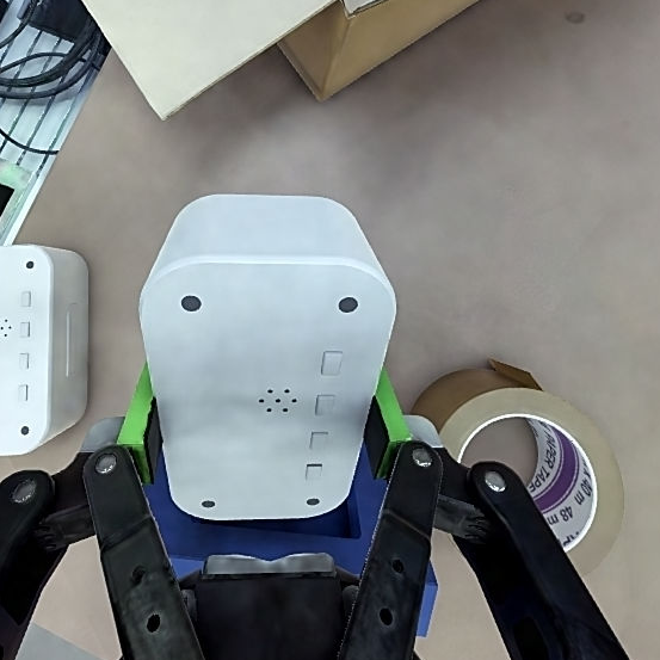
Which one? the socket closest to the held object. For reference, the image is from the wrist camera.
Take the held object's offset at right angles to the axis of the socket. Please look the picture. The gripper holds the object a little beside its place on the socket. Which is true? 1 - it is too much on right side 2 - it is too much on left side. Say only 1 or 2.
2
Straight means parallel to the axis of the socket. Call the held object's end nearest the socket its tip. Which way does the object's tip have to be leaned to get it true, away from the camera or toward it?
Toward
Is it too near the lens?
Yes
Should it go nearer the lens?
No
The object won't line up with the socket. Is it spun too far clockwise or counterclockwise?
It's spun 7° too far counterclockwise.
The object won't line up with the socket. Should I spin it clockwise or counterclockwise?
Spin it 7° clockwise.
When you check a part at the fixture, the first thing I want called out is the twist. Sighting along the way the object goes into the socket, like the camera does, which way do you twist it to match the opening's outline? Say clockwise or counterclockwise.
clockwise
